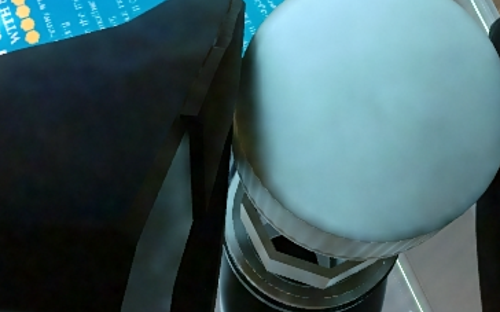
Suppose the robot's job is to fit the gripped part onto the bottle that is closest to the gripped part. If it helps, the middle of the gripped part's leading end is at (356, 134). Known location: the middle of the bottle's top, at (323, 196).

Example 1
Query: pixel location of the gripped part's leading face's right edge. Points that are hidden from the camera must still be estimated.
(478, 137)
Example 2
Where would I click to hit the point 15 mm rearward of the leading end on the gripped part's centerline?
(374, 101)
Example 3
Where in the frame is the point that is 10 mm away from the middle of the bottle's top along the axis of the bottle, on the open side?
(330, 181)
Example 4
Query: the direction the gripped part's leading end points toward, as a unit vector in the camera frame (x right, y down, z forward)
[-0.08, 0.28, 0.96]
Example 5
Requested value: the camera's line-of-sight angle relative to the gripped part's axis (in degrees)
15°
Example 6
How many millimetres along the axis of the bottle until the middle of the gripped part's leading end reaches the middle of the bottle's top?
Unclear from nearly end-on: roughly 24 to 39 mm. A look from the side would settle it.
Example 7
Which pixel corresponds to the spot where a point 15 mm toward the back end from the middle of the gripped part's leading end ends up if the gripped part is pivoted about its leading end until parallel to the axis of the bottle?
(374, 93)
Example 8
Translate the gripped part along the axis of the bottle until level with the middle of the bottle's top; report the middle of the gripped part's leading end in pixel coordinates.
(331, 188)
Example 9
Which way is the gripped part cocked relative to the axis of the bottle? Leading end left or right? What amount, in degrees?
0°
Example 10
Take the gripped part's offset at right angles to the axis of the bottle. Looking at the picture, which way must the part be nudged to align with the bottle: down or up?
Down
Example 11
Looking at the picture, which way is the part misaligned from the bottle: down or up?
Up
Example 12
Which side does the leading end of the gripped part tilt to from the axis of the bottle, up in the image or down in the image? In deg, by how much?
up, 3°
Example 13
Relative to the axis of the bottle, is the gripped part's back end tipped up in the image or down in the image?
down
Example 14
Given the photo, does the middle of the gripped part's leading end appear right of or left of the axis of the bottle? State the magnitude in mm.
right, 1.1 mm
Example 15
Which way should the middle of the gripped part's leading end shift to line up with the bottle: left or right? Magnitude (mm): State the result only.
left, 1.1 mm
